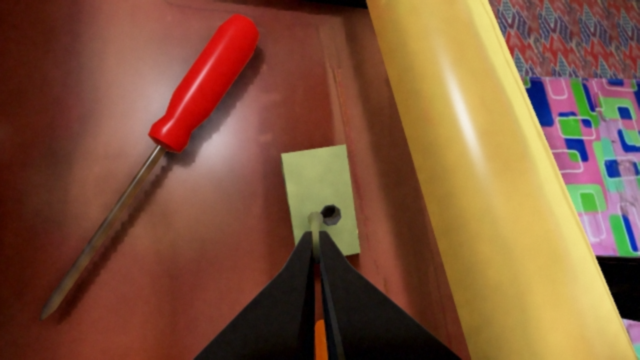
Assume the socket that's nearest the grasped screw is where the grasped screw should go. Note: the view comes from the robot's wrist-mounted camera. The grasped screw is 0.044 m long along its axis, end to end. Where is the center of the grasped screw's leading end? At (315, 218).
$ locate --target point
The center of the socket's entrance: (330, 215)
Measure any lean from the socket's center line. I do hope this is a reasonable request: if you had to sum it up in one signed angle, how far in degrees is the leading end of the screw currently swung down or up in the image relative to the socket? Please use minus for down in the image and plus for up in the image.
+9°
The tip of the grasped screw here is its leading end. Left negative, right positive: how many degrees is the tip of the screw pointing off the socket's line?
4°
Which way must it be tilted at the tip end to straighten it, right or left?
left
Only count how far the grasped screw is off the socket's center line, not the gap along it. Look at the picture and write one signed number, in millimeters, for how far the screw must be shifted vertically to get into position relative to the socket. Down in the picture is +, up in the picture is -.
-1.1 mm
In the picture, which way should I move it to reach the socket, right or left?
right
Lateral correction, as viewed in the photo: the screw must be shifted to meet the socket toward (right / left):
Right
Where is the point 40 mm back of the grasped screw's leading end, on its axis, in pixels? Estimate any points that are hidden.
(316, 257)
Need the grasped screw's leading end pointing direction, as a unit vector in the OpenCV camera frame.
[-0.03, -0.23, 0.97]
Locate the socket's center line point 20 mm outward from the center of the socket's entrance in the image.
(337, 224)
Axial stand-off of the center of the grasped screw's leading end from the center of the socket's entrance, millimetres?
Can't tell exactly from nearly end-on: roughly 0 to 13 mm. A side view would help.
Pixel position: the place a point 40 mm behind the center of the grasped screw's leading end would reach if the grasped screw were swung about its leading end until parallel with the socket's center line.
(325, 241)
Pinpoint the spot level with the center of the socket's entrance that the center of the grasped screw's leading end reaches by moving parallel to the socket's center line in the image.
(315, 217)
